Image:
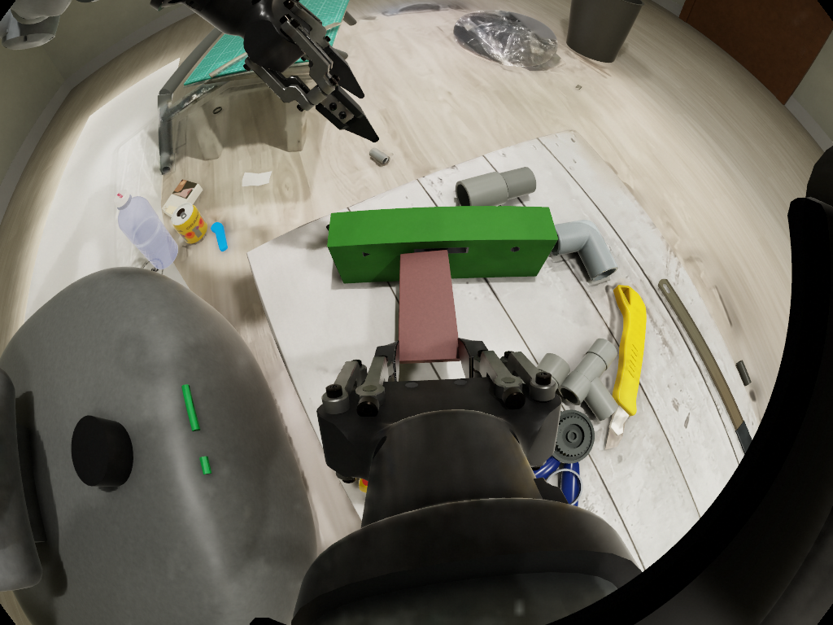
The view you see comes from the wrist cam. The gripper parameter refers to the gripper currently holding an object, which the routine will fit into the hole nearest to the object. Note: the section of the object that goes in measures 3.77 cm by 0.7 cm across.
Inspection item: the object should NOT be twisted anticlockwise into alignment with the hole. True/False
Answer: True
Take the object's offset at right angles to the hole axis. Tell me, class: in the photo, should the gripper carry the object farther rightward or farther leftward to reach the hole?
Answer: It should carry it farther rightward.
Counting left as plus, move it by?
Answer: -13.5 mm
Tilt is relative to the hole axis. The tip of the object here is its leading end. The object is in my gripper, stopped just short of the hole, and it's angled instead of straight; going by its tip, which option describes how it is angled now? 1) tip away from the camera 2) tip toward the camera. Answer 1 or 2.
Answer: 1
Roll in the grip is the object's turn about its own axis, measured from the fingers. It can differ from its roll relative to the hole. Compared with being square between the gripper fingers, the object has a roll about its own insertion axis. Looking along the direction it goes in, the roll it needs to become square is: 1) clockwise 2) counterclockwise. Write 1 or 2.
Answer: 1
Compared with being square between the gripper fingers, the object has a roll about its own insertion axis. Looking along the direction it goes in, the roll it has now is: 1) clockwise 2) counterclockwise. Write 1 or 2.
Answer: 2
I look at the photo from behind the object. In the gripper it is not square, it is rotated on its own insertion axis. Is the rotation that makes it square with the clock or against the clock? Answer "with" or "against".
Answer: with
